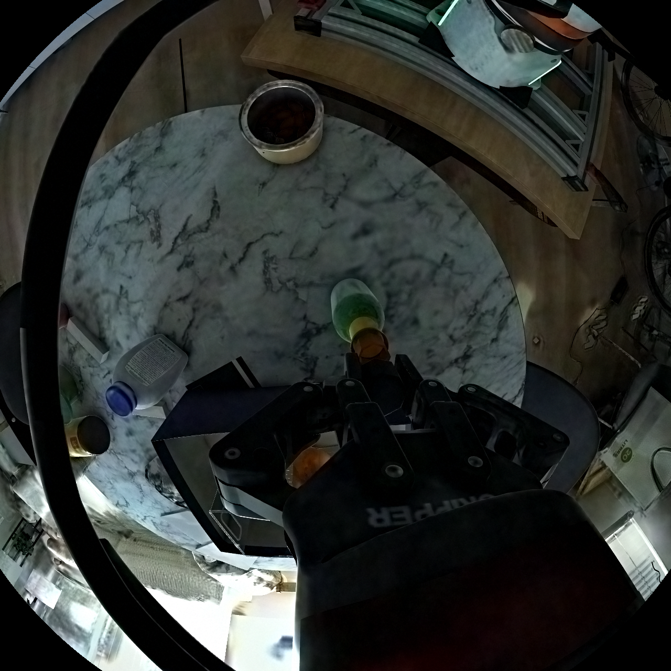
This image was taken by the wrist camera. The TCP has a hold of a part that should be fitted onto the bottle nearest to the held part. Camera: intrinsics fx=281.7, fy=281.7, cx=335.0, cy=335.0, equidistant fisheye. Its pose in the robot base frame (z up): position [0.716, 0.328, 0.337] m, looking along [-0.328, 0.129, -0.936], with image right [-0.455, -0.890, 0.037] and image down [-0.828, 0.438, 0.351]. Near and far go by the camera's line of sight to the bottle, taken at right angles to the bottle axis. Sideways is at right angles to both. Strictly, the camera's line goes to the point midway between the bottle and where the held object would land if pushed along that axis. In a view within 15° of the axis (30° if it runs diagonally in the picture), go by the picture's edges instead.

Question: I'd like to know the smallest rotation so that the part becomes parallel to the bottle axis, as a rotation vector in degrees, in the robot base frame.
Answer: [0, -1, 0]
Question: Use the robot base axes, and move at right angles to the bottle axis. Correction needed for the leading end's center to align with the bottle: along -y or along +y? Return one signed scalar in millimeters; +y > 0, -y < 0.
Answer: -3.1
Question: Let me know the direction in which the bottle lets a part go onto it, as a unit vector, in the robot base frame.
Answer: [0.00, 0.00, -1.00]
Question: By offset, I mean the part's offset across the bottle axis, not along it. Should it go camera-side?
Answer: Yes.
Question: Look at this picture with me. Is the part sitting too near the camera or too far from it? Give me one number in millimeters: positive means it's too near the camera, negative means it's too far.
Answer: -2.5 mm
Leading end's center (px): (376, 377)
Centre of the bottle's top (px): (374, 358)
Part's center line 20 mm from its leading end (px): (382, 395)
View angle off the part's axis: 30 degrees
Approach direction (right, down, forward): [-0.04, -0.35, 0.94]
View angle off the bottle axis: 27 degrees
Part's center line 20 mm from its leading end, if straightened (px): (382, 396)
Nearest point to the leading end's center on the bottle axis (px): (379, 372)
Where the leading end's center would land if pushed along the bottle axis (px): (371, 363)
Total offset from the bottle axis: 3.8 mm
